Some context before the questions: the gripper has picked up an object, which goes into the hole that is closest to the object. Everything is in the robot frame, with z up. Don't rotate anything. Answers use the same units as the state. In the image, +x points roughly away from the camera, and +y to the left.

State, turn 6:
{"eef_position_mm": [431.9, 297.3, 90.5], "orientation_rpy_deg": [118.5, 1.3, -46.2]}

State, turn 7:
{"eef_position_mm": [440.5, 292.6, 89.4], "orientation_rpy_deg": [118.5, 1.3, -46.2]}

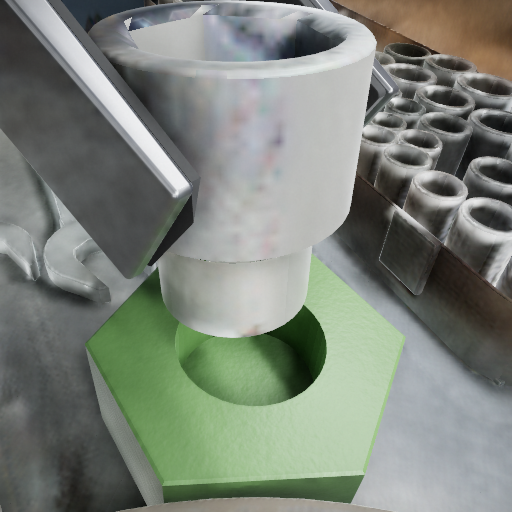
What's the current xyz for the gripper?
[440.5, 292.6, 89.4]
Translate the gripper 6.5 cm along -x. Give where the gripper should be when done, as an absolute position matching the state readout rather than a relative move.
[375.5, 292.6, 89.4]
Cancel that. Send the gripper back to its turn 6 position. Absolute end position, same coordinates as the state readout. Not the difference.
[431.9, 297.3, 90.5]
